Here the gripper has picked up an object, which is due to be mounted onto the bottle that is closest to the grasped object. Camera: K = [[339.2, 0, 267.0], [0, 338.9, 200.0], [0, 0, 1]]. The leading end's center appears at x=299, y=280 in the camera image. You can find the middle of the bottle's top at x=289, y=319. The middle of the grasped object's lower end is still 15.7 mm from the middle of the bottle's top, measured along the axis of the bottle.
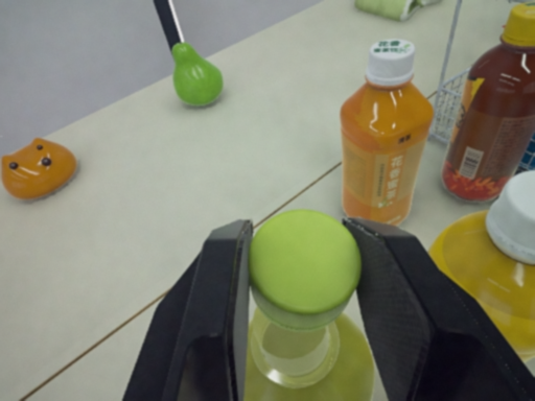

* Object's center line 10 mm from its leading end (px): x=302, y=267
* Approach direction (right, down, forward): [0.16, 0.67, 0.72]
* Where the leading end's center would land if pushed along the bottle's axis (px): x=304, y=304

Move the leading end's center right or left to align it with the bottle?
Left

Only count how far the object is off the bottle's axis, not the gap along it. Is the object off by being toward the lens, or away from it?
Away from the lens, 4 mm.

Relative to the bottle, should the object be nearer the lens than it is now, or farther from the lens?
Nearer

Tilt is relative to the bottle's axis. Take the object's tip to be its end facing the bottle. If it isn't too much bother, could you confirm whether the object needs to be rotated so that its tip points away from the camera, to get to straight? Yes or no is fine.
No

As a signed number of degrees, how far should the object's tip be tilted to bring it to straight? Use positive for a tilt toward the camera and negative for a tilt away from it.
+11°

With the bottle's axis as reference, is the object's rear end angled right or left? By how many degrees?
7 deg right

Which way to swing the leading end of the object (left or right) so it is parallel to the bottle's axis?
Right
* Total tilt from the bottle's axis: 13 deg
